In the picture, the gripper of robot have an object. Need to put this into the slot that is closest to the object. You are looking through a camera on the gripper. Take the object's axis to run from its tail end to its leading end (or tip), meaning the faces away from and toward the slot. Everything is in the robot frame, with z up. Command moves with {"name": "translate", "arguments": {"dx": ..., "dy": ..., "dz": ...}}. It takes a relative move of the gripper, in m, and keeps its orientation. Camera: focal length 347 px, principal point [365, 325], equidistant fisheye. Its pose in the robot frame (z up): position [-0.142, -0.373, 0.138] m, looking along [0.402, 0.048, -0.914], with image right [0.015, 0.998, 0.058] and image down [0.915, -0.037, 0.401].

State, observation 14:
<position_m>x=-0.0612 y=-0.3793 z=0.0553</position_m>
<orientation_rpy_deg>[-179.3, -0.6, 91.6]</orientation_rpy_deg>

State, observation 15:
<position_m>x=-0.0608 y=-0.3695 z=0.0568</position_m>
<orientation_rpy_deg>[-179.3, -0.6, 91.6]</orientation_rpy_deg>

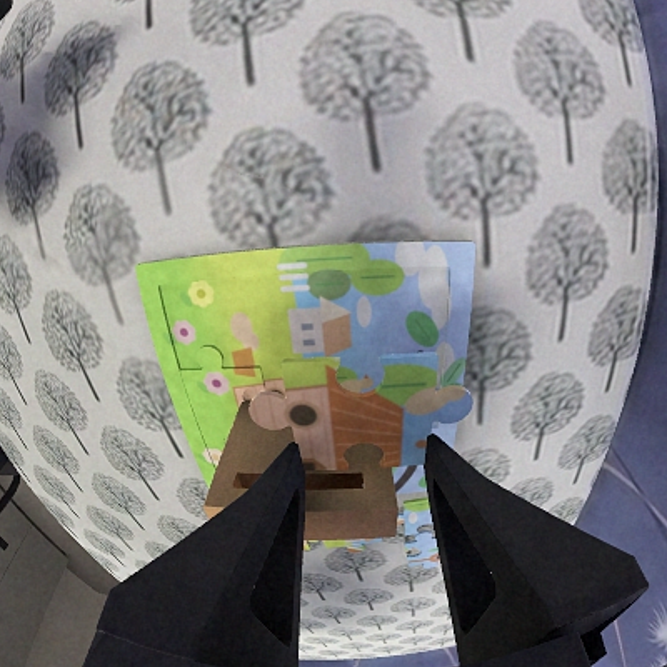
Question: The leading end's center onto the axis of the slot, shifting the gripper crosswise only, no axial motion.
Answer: {"name": "translate", "arguments": {"dx": 0.0000, "dy": -0.0240, "dz": -0.0031}}
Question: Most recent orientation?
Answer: [-179.3, -0.6, 91.6]
